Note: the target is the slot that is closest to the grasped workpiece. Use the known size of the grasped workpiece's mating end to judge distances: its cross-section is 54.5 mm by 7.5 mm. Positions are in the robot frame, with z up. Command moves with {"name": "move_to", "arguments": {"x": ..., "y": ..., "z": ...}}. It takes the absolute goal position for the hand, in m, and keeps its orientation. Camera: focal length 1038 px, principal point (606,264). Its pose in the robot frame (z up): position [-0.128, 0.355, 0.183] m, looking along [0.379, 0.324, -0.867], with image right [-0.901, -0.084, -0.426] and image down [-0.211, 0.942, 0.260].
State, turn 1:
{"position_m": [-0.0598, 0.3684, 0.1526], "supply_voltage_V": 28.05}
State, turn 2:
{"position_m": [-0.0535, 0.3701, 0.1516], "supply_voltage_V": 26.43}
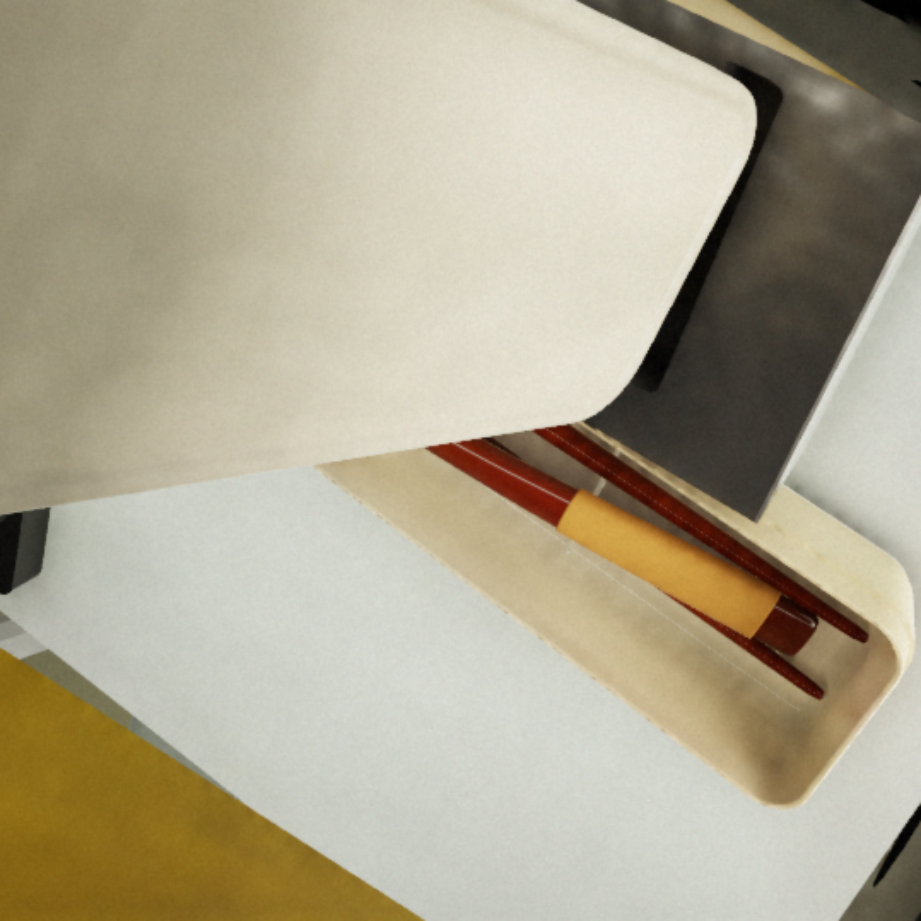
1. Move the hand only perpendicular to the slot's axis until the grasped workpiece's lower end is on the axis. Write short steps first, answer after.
Now at [-0.0535, 0.3701, 0.1516]
Move by [0.0017, 0.0000, 0.0000]
x: -0.0535 + 0.0017 = -0.0518
y: 0.3701 + 0.0000 = 0.3701
z: 0.1516 + 0.0000 = 0.1516
So: {"name": "move_to", "arguments": {"x": -0.0518, "y": 0.3701, "z": 0.1516}}
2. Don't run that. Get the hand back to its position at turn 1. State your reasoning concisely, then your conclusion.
Now at [-0.0535, 0.3701, 0.1516]
Move by [-0.0063, -0.0017, 0.0010]
x: -0.0535 - 0.0063 = -0.0598
y: 0.3701 - 0.0017 = 0.3684
z: 0.1516 + 0.0010 = 0.1526
So: {"name": "move_to", "arguments": {"x": -0.0598, "y": 0.3684, "z": 0.1526}}
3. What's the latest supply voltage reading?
26.43 V
